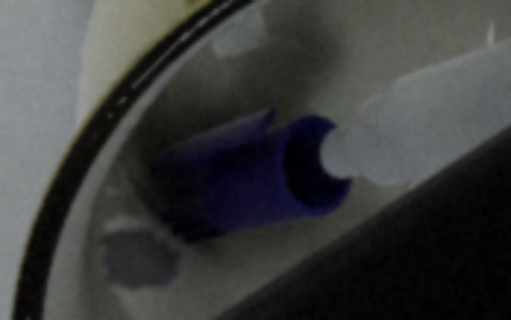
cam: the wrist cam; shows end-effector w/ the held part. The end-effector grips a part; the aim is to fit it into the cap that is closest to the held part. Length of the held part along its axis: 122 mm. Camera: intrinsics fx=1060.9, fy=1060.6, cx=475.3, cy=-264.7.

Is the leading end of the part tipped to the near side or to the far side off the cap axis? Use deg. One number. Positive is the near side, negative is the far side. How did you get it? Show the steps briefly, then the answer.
If it were straight, the part would be seen about 37° from end-on
It's seen about 32° from end-on
Its back end leans 37 - 32 = 5° to the near side, so its leading end points to the far side
Final answer: -5

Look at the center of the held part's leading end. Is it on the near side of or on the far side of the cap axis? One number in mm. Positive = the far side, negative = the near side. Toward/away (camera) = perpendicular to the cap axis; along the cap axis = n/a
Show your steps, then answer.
Leading end at [314, 160], cap at [316, 164]
Gap along the axis ≈ 5.5 mm
Pushed straight in, it lands at [294, 166]
Its miss has a component of 22.1 px to the near side
Scale that way ≈ 5.09 px/mm
Offset = 22.1 / 5.09 = 4.3 mm
Final answer: -4.3
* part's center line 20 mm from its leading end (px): [386, 139]
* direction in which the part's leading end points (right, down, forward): [-0.63, 0.42, 0.66]
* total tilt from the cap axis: 5°
